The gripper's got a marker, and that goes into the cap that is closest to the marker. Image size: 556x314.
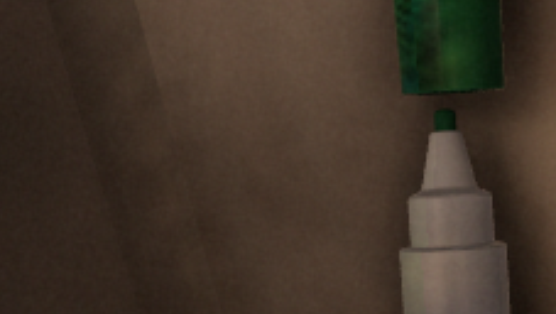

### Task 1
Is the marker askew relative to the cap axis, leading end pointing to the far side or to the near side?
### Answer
far side
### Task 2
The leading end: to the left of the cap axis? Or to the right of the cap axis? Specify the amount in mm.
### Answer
2 mm left
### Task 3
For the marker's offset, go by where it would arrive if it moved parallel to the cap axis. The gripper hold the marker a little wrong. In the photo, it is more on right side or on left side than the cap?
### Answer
Left side
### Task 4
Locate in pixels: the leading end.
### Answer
(444, 109)
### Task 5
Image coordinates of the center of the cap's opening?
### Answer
(453, 92)
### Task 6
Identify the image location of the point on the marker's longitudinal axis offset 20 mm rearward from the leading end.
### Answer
(452, 234)
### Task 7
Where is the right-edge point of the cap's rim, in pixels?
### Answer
(496, 89)
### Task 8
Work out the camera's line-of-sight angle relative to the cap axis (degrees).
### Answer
88.6
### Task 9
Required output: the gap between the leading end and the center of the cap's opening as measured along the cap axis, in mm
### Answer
3
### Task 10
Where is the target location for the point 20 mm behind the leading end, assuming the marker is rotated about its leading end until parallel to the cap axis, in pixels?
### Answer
(453, 232)
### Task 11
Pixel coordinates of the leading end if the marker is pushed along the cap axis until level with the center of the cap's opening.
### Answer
(443, 92)
